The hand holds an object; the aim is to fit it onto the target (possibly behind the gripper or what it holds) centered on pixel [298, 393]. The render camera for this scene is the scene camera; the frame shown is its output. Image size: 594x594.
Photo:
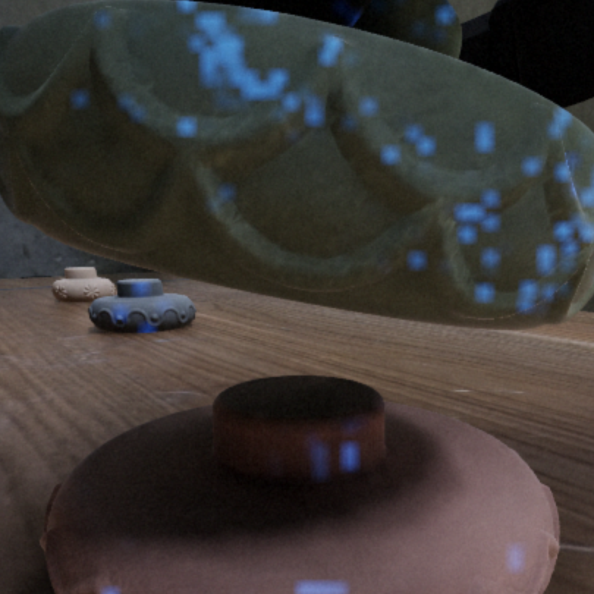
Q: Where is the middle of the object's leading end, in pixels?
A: (299, 277)

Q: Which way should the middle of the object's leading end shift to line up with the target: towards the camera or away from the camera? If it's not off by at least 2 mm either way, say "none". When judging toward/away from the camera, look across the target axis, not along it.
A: Away

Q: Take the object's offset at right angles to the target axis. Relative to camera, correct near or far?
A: Far

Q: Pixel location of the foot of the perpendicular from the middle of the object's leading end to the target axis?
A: (296, 275)

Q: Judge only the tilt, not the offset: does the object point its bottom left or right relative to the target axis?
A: Left

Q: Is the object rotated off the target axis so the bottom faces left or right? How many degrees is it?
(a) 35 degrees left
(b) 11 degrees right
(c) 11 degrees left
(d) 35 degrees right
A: c

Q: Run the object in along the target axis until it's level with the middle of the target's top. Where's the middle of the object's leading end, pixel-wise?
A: (301, 400)
